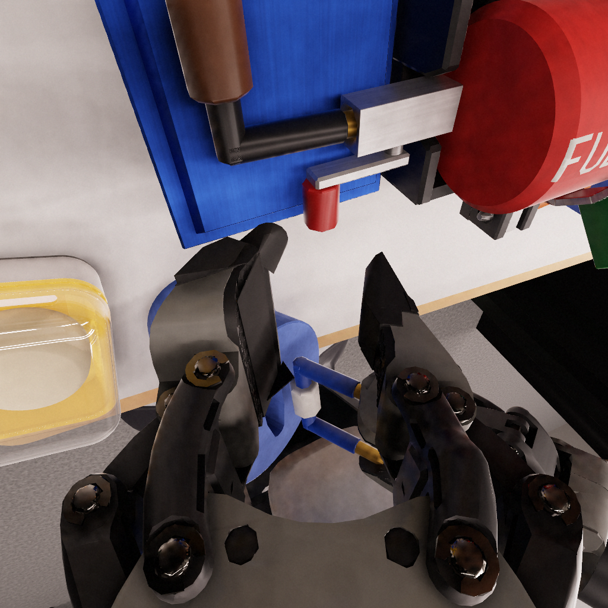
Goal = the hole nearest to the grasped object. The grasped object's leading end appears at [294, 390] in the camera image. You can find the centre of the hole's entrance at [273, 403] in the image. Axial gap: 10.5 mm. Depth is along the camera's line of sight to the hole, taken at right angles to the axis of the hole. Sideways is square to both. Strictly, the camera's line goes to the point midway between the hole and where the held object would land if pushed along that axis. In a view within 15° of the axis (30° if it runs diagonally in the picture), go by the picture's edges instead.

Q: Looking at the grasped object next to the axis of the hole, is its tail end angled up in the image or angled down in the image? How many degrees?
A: 0 degrees
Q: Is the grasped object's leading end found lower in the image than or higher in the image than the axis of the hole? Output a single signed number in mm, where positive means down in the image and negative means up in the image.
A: -14
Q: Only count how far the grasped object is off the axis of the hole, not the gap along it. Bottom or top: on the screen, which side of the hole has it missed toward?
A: top
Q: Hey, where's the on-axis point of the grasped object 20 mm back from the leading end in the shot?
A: [319, 402]
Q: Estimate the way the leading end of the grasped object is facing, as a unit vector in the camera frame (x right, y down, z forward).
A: [-0.83, -0.29, 0.47]
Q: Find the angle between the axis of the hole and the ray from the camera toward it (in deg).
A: 64
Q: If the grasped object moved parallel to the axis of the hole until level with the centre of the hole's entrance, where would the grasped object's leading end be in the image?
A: [281, 384]
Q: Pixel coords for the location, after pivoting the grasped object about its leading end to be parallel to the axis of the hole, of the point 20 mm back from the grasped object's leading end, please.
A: [319, 402]
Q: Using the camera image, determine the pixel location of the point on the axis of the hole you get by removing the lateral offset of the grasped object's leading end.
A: [286, 410]
